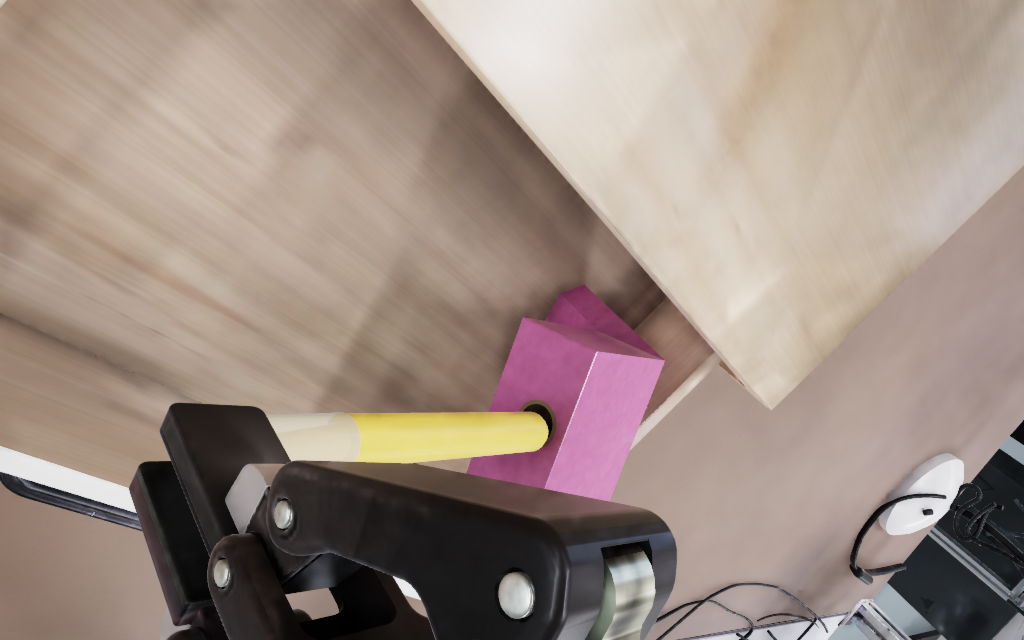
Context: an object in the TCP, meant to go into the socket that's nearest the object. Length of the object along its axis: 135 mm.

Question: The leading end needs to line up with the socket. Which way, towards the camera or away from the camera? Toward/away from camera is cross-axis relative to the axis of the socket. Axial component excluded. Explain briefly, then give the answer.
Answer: Leading end at (535, 431), socket at (535, 424)
Gap along the axis ≈ 3.9 mm
Pushed straight in, it lands at (541, 431)
Its miss has a component of 5.3 px towards the camera
Scale that way ≈ 2.17 px/mm
Offset = 5.3 / 2.17 = 2.4 mm
=> away
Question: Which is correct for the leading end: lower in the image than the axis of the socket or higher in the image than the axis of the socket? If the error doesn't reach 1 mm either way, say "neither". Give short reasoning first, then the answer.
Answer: Leading end at (535, 431), socket at (535, 424)
Gap along the axis ≈ 3.9 mm
Pushed straight in, it lands at (541, 431)
Its miss has a component of 7.2 px down in the image
Scale that way ≈ 2.63 px/mm
Offset = 7.2 / 2.63 = 2.7 mm
=> lower
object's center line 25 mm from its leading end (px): (496, 434)
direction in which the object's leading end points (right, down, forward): [0.58, 0.09, 0.81]
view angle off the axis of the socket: 34 degrees
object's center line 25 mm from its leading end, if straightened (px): (495, 433)
